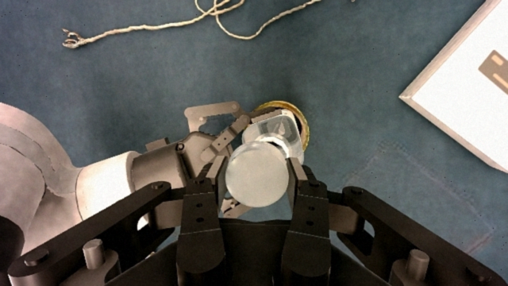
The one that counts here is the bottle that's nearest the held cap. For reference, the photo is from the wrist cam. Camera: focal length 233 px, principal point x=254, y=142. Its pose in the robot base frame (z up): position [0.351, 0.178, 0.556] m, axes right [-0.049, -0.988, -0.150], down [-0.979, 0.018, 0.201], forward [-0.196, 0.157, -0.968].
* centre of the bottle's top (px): x=268, y=159
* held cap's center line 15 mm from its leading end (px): x=256, y=177
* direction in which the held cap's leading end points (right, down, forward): [0.03, -0.28, 0.96]
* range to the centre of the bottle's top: 20.3 cm
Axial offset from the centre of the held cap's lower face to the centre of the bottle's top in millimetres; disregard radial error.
Can't tell exactly at this size: about 34 to 55 mm. A closer look would settle it.
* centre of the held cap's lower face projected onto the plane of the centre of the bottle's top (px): x=263, y=154
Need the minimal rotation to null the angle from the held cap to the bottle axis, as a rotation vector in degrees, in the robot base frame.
[-7, 5, 0]
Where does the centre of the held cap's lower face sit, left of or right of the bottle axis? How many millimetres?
left, 6 mm
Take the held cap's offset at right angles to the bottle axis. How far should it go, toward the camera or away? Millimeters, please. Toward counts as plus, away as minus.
-3 mm
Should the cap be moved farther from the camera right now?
Yes
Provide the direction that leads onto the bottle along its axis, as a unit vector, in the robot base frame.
[0.00, 0.00, -1.00]
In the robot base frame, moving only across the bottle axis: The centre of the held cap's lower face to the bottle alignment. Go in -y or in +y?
-y
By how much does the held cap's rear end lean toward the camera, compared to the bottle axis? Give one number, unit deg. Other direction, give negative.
-2.0
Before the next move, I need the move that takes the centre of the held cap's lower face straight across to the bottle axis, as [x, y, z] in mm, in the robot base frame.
[-4.6, -4.4, 0.0]
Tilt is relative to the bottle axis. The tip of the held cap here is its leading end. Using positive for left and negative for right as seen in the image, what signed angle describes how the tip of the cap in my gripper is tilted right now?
7.9°
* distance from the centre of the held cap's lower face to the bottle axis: 6 mm
